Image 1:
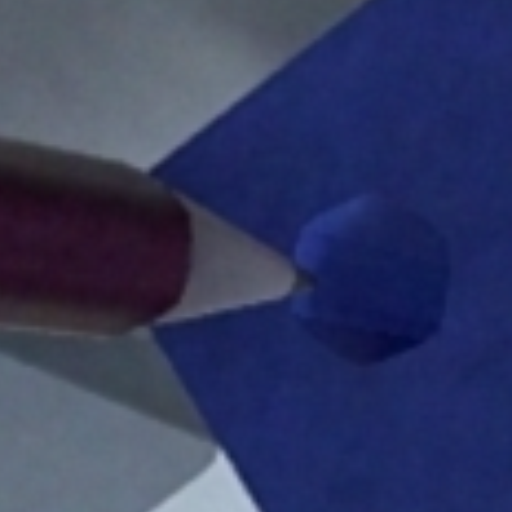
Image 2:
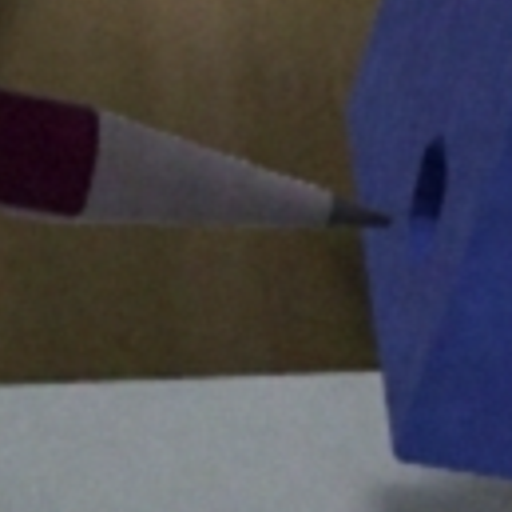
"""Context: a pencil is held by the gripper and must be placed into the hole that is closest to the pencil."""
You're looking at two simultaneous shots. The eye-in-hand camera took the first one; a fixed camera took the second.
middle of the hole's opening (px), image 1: [369, 279]
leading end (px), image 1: [309, 281]
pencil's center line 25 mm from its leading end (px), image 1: [80, 244]
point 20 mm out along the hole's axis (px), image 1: [201, 239]
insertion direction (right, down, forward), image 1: [0.63, 0.13, 0.77]
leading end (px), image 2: [390, 221]
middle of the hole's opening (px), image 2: [427, 199]
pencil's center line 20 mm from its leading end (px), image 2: [100, 168]
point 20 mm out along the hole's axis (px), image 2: [139, 147]
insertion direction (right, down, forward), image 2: [0.93, 0.16, 0.34]
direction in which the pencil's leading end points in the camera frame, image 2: [0.92, 0.17, 0.36]
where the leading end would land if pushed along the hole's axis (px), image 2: [426, 228]
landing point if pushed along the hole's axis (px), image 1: [329, 286]
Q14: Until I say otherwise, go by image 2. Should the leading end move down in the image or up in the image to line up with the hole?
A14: up
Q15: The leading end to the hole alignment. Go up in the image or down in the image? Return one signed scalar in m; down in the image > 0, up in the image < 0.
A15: -0.002
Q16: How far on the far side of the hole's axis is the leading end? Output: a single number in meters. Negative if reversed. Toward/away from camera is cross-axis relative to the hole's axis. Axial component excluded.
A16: -0.001
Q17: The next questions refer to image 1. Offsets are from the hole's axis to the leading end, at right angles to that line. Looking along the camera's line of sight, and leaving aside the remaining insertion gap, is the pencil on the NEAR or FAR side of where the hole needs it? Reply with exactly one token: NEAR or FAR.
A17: FAR
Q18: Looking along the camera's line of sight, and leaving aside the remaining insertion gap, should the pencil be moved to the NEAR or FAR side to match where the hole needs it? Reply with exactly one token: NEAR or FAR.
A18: NEAR
